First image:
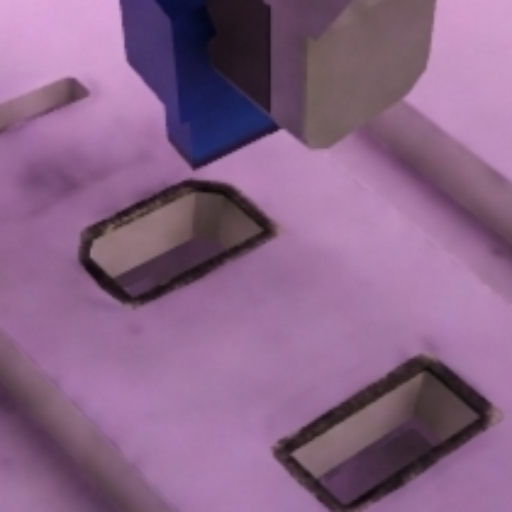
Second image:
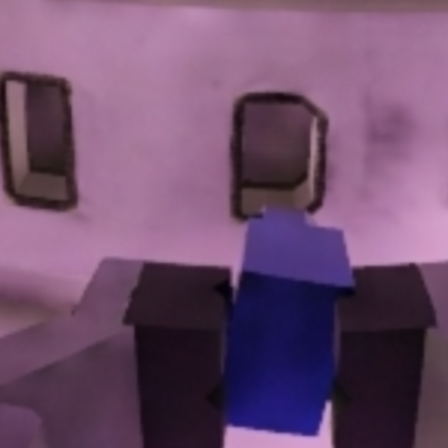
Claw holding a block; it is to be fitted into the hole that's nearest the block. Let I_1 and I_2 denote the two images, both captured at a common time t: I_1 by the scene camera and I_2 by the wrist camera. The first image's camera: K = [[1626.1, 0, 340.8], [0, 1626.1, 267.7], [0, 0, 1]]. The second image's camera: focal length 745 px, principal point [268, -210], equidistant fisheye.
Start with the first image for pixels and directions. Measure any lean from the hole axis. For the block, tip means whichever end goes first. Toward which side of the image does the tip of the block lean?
Right

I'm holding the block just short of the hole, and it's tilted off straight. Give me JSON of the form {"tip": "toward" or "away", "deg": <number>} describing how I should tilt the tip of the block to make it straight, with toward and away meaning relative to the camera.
{"tip": "toward", "deg": 8}

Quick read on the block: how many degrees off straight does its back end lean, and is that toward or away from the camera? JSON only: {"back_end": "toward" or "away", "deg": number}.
{"back_end": "toward", "deg": 8}

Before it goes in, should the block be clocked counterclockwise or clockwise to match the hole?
counterclockwise

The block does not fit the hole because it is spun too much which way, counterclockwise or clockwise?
clockwise

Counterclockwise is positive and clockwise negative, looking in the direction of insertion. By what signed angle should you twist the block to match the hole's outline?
+7°

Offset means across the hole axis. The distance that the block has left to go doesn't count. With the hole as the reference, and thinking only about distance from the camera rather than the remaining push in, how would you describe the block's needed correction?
Closer to the camera

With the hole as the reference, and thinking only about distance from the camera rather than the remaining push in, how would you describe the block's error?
Further from the camera than the target

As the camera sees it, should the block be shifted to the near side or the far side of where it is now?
the near side

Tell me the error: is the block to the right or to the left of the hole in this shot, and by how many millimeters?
To the right, 6 millimeters

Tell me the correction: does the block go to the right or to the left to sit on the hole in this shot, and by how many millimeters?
To the left, 6 millimeters
